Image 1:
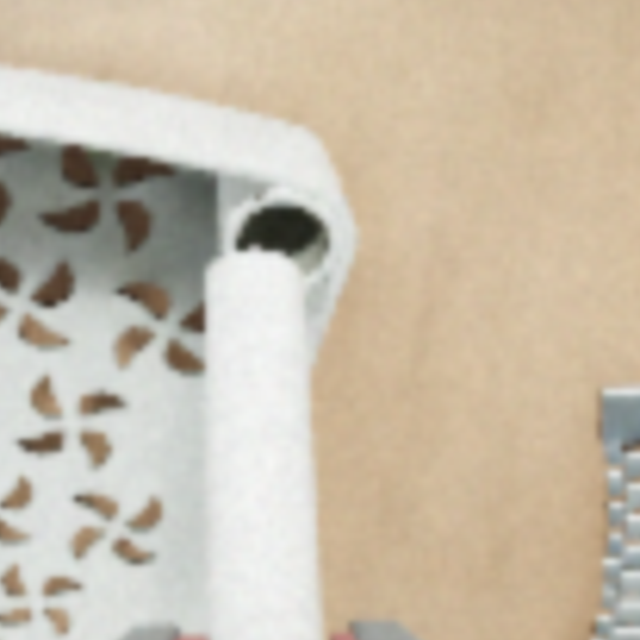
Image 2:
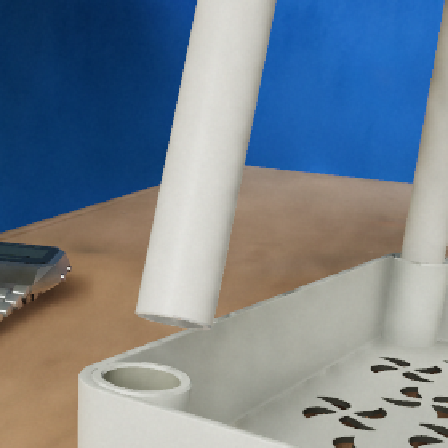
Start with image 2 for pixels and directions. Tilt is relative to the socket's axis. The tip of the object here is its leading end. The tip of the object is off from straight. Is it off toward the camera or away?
toward

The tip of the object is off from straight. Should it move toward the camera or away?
away

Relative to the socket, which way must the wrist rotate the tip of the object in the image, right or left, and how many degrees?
Right, 6 degrees

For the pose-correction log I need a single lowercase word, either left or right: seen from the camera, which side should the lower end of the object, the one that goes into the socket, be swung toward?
right

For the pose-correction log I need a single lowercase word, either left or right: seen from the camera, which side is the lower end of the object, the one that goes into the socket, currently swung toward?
left

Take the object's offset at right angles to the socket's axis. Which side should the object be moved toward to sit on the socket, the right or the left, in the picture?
left

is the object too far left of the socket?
no
